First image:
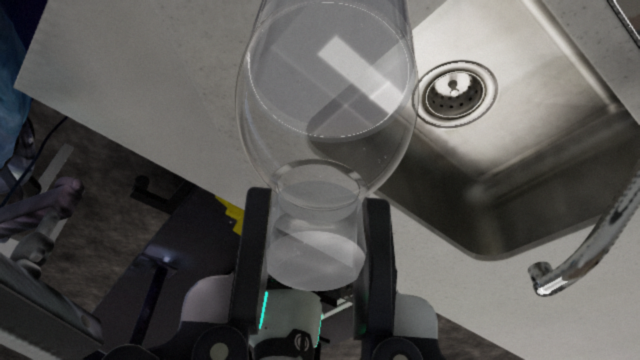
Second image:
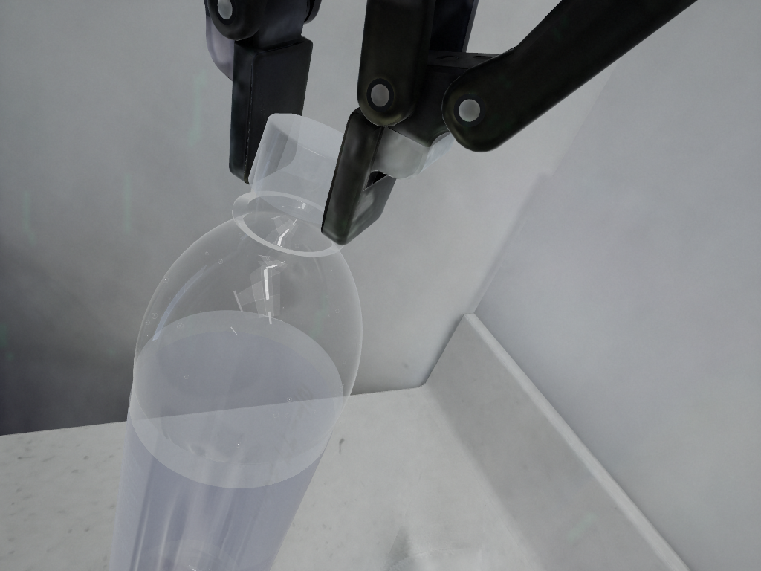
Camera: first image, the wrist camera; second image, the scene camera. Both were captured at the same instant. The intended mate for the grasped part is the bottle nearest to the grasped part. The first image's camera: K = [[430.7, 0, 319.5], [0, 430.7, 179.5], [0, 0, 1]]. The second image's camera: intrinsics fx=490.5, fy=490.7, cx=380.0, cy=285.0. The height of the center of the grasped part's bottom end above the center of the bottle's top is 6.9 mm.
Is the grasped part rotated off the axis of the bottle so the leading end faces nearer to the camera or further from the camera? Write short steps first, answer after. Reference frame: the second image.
If it were straight, the grasped part would be seen about 66° from end-on
It's seen about 69° from end-on
Its back end leans 69 - 66 = 3° further from the camera, so its leading end points nearer to the camera
Final answer: nearer
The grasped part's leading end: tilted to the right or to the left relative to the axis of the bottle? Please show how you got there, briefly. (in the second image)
Leading end at (300, 196)
10 mm back along its center line: (313, 164)
If it were straight, that would be at (310, 163)
The difference has a component of 3.1 px to the right
At about 3.77 px/mm, that's 3.1 / 3.77 = 0.8 mm
Its back end leans asin(0.8 / 10) = 5° that way, so its leading end points to the left
Final answer: left
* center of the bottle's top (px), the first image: (317, 199)
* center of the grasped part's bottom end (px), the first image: (316, 215)
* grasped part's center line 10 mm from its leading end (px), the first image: (315, 241)
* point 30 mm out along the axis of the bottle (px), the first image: (309, 284)
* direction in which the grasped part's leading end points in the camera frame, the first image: [0.01, -0.69, 0.72]
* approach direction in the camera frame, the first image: [0.07, -0.74, 0.67]
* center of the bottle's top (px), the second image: (292, 217)
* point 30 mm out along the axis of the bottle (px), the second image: (322, 116)
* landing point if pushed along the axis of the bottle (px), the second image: (294, 217)
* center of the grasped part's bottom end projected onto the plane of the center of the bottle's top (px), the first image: (317, 198)
